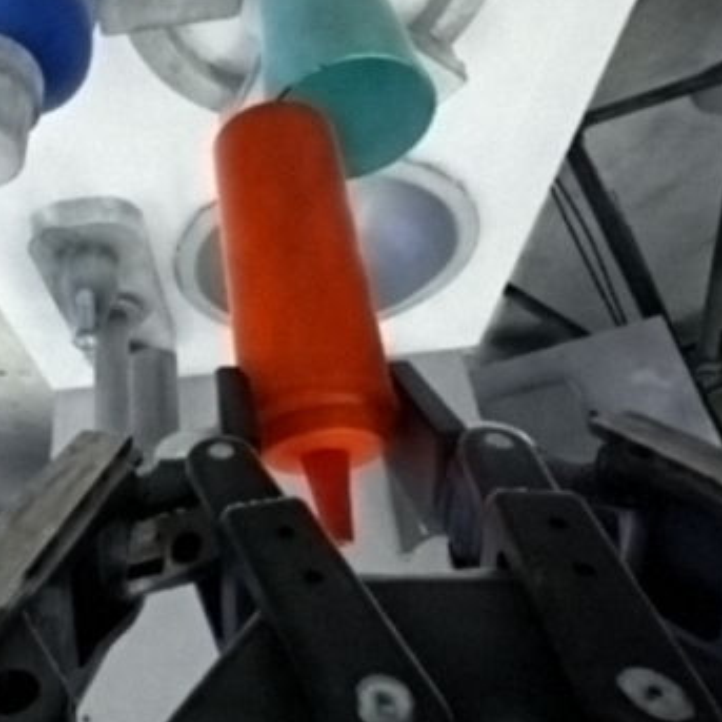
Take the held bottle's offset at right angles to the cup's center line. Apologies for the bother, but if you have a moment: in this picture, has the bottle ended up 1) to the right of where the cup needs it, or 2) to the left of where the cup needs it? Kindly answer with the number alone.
2
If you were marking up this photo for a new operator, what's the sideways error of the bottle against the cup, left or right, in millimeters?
Left, 21.9 mm
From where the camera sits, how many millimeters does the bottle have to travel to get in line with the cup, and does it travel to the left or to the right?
21.9 mm, to the right
